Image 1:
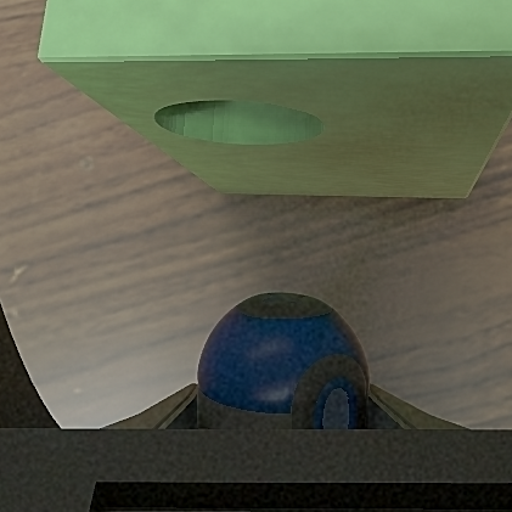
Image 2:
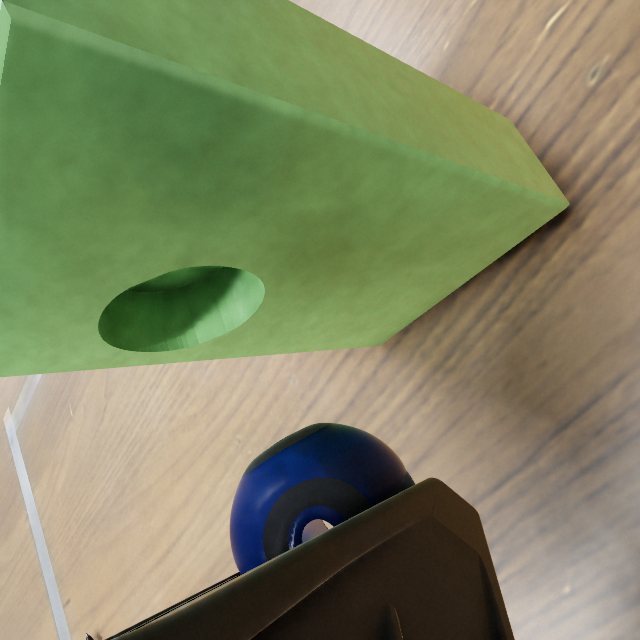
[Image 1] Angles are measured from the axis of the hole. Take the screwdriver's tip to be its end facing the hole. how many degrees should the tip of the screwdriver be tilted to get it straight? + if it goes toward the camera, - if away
-14°
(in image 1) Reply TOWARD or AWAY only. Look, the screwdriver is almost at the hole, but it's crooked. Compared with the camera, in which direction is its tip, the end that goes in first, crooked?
TOWARD
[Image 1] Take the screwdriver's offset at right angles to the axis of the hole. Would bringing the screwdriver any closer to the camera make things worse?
No
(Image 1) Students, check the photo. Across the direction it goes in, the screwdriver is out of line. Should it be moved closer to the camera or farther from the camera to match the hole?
Closer
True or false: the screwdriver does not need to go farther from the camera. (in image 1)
True
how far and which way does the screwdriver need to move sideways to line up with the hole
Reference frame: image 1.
11 mm left
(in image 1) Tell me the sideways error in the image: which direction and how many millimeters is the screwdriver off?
Right, 11 mm
